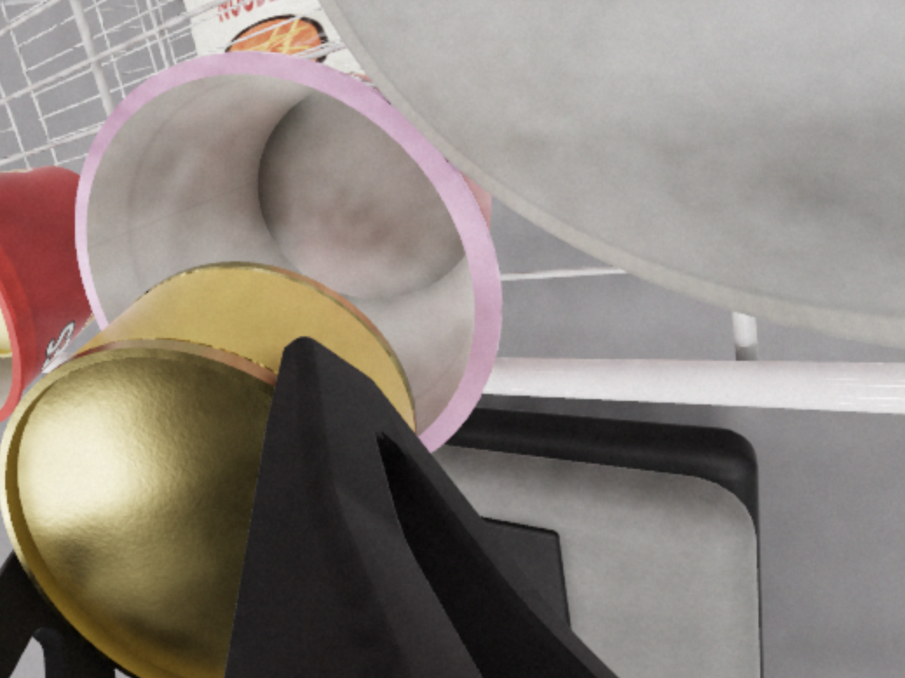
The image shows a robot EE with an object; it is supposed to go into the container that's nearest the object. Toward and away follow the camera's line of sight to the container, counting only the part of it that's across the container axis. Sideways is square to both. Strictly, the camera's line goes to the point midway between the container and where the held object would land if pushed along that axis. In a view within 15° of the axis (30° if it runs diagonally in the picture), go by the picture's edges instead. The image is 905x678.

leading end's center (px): [246, 410]
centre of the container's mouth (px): [243, 288]
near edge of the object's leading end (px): [355, 306]
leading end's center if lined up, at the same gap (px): [209, 317]
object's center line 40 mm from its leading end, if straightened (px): [123, 548]
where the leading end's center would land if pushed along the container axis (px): [276, 376]

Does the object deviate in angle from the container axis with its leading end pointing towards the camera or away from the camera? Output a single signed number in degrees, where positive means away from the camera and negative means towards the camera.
14

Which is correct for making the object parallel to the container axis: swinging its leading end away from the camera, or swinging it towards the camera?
towards
